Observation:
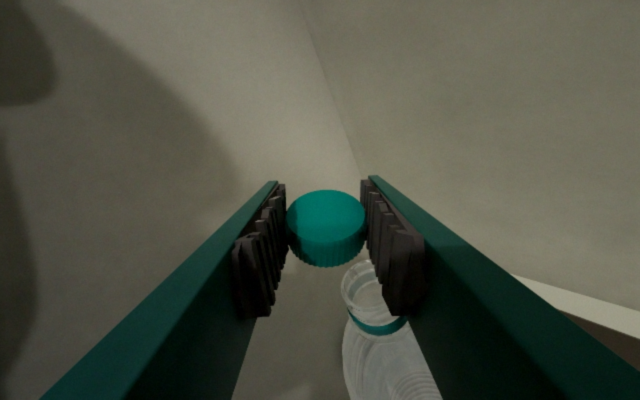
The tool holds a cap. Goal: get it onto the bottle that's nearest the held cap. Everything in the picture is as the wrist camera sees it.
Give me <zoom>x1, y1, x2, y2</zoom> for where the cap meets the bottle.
<zoom>250, 170, 420, 340</zoom>
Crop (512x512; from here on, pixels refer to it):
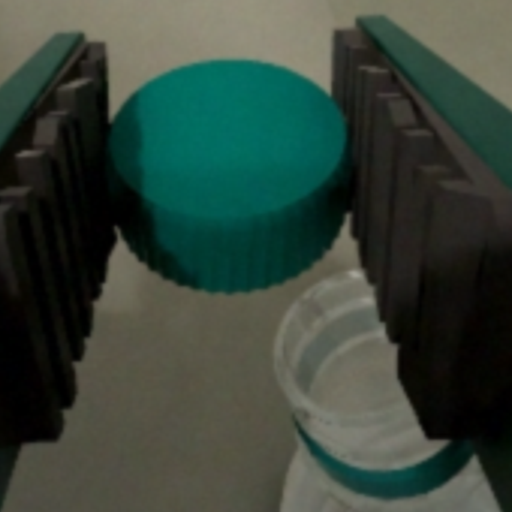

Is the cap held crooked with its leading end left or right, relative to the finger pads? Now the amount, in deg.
right, 0.3°

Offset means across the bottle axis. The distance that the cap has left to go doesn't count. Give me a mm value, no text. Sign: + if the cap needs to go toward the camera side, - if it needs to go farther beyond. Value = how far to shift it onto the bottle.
3.3

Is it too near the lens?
No

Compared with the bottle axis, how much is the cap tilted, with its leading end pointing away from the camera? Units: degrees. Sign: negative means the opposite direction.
18.2

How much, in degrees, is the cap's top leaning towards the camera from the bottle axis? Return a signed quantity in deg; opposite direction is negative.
18.2

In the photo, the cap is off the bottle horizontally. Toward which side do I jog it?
The right side

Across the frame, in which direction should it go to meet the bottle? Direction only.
right

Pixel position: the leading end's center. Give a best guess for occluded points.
(229, 190)

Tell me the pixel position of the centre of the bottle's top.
(357, 333)

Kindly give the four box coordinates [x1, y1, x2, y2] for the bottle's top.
[272, 264, 453, 424]

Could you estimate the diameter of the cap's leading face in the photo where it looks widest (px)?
233 px

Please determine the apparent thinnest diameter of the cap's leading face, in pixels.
178 px

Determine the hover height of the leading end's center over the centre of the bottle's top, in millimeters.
30.4 mm

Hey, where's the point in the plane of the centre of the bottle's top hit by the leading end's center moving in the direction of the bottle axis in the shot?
(304, 339)
